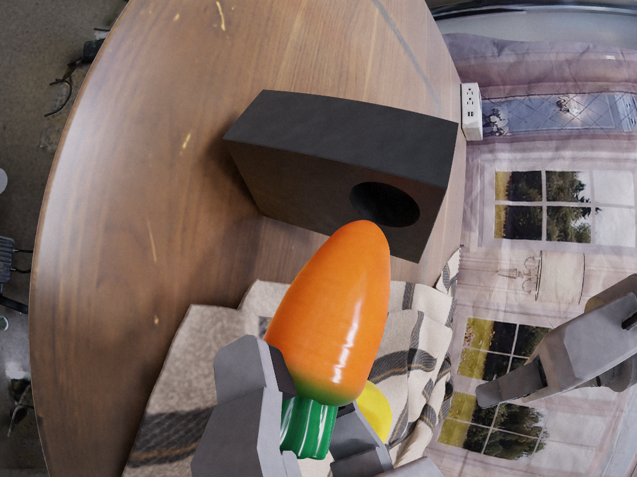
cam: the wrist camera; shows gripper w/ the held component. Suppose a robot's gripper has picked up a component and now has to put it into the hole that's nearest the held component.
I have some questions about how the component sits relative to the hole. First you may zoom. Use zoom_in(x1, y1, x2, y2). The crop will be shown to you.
zoom_in(190, 140, 520, 470)
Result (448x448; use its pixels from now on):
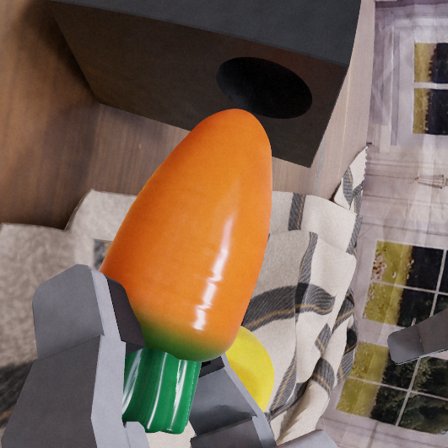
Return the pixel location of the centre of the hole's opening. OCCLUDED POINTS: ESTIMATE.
(263, 90)
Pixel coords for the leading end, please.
(244, 113)
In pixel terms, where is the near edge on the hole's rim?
(274, 61)
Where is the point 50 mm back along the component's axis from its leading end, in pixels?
(182, 268)
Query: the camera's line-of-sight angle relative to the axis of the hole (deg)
56.6 degrees
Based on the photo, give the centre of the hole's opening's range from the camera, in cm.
12.8 cm
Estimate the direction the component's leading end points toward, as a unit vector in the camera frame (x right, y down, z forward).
[0.38, -0.83, 0.40]
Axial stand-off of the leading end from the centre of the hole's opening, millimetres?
8.4 mm
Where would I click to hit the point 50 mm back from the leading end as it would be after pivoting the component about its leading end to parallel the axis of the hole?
(181, 267)
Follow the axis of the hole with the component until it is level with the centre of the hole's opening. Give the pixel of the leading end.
(252, 91)
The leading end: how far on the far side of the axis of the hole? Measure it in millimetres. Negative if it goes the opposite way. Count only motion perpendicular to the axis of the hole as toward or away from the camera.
3.0
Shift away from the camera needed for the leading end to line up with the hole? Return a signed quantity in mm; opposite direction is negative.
-3.0
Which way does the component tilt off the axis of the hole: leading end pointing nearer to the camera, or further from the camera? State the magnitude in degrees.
further, 0.5 degrees
